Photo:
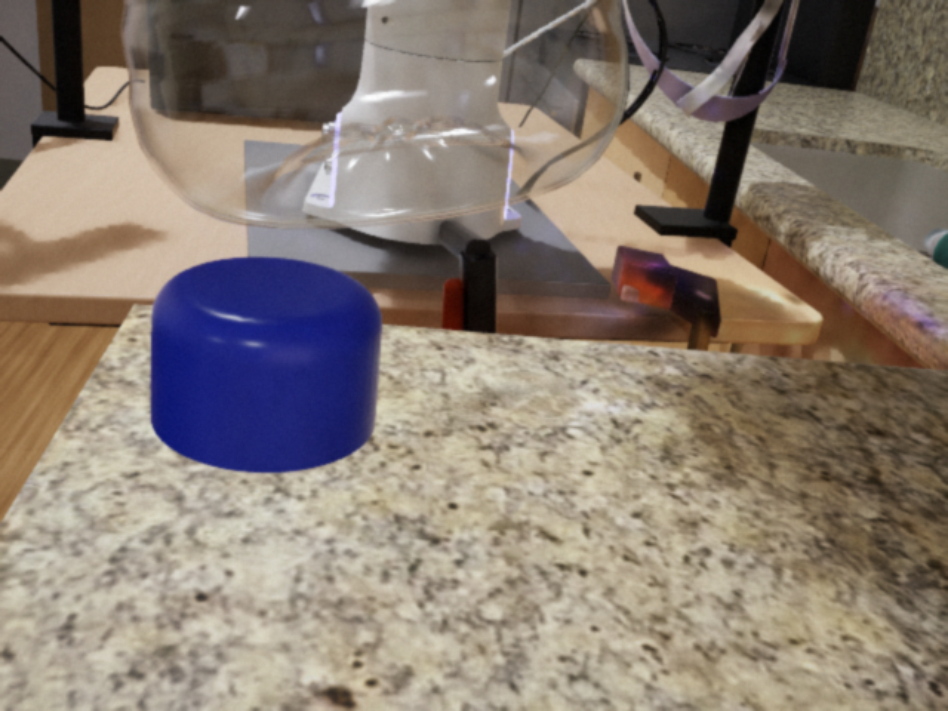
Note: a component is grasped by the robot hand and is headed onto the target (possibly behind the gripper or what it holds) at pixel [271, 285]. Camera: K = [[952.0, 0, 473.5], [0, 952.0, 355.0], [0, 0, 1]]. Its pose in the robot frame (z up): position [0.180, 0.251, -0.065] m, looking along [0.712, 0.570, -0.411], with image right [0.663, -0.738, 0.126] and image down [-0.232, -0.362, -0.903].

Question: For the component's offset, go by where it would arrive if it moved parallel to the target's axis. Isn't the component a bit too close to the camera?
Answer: No
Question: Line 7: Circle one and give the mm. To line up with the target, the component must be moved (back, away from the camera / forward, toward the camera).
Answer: Forward, toward the camera, 6.9 mm
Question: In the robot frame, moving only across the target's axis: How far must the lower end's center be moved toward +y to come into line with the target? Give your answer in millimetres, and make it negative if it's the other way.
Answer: 5.6
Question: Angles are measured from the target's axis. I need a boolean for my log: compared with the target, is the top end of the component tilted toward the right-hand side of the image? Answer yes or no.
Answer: no
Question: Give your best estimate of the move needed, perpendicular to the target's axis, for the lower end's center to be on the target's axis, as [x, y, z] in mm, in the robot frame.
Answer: [-16.6, 5.6, 0.0]
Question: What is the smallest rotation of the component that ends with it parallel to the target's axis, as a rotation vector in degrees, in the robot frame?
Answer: [9, 8, 0]
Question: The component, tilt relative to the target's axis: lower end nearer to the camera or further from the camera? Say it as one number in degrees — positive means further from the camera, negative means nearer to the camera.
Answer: -1.4
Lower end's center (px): (398, 179)
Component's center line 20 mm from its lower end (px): (379, 26)
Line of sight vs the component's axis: 76.6 degrees
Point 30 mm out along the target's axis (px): (280, 54)
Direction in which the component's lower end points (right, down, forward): [0.09, 0.91, 0.41]
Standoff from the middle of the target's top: 14.3 mm
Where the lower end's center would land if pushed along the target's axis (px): (389, 276)
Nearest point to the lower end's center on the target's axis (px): (275, 181)
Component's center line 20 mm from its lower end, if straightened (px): (413, 27)
